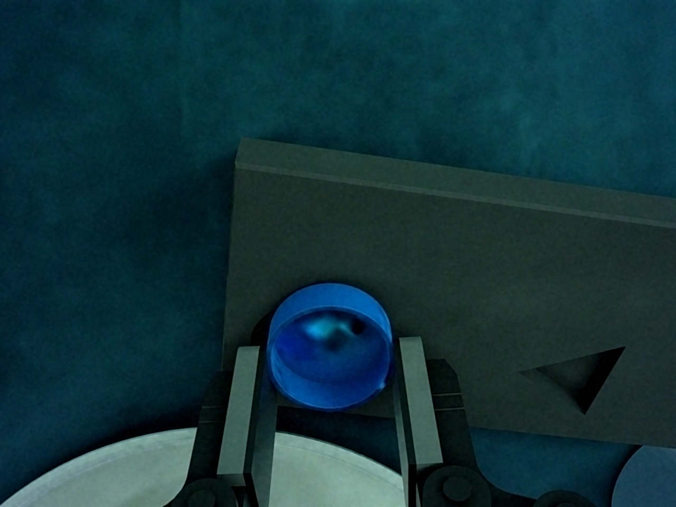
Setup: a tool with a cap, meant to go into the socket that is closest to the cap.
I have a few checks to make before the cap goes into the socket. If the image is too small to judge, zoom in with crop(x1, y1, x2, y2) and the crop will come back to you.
crop(160, 150, 480, 470)
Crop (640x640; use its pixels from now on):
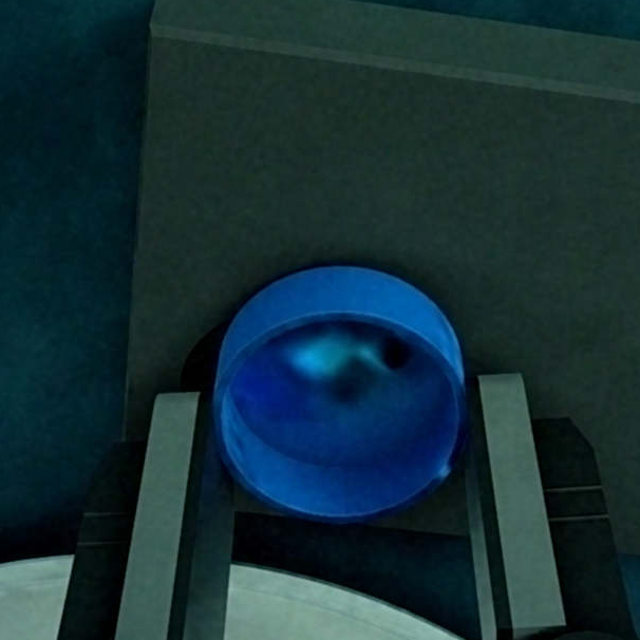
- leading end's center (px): (340, 371)
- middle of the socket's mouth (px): (304, 396)
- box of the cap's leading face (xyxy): [218, 264, 461, 469]
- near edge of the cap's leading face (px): (345, 264)
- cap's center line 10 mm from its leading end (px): (340, 418)
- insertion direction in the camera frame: [0.01, -0.62, 0.79]
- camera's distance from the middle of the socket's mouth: 17.6 cm
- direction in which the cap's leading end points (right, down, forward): [-0.01, -0.44, 0.90]
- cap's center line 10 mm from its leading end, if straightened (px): (338, 431)
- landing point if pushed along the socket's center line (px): (341, 342)
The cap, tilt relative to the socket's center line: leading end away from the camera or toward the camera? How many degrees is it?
12 deg away
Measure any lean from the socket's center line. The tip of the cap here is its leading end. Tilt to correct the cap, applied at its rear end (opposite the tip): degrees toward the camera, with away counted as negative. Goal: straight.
-12°
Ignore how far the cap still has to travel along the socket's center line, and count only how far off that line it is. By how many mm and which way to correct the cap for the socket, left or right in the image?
4.4 mm left
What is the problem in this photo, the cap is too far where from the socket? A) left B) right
B
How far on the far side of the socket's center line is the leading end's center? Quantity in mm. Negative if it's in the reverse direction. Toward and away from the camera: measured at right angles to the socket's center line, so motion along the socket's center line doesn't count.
-10.1
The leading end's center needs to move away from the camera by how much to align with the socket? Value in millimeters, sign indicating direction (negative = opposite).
+10.1
